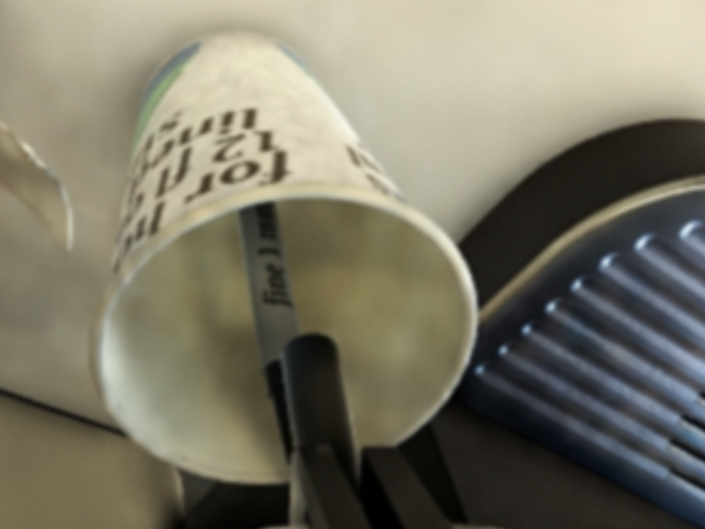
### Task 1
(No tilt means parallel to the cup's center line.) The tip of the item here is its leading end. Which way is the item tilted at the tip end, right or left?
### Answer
Right
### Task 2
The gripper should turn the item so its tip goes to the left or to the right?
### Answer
So the tip goes to the left.
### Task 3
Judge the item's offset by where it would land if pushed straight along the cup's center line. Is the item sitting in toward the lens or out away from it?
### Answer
in
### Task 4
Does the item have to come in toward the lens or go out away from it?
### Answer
out
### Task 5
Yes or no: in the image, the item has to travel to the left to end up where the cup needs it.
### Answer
Yes
